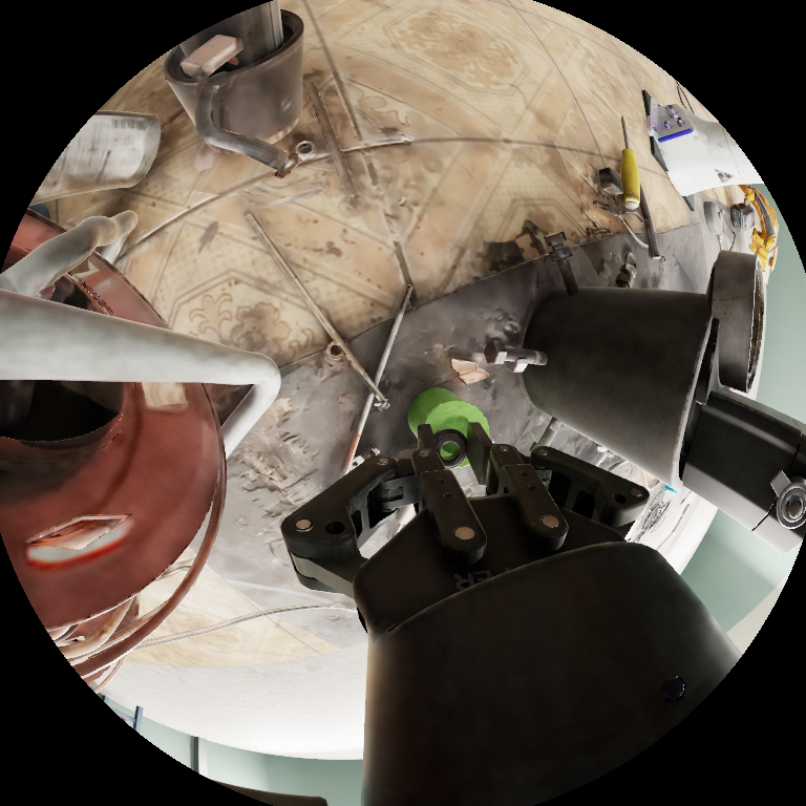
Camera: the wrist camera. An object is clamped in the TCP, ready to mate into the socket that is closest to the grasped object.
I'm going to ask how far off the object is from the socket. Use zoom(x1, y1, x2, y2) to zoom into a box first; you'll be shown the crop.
zoom(390, 380, 500, 490)
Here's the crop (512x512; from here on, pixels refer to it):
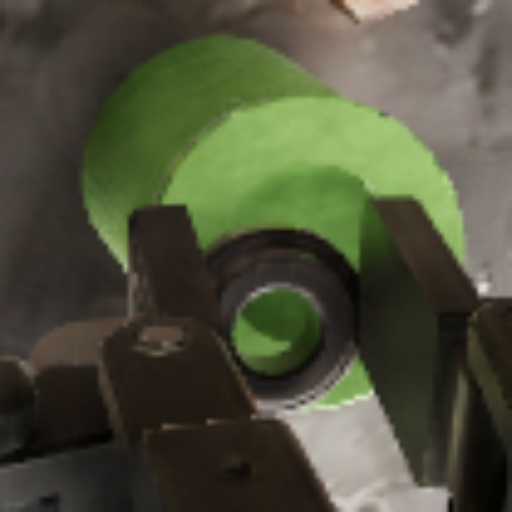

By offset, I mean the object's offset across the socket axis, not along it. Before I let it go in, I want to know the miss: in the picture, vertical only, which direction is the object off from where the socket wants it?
Down

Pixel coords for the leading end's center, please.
[264, 314]

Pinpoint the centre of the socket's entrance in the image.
[309, 255]

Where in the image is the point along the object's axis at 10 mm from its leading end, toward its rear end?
[278, 332]

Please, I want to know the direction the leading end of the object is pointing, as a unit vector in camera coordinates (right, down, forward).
[-0.02, -0.07, 1.00]

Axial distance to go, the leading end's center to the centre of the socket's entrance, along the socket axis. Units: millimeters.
Hard to tell when looking along the axis: probably 0 to 19 mm. A look from the side would settle it.

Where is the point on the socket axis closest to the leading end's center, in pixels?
[325, 266]

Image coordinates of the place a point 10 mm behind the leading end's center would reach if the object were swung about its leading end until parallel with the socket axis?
[274, 327]

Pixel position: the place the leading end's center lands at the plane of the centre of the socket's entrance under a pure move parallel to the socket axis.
[253, 299]
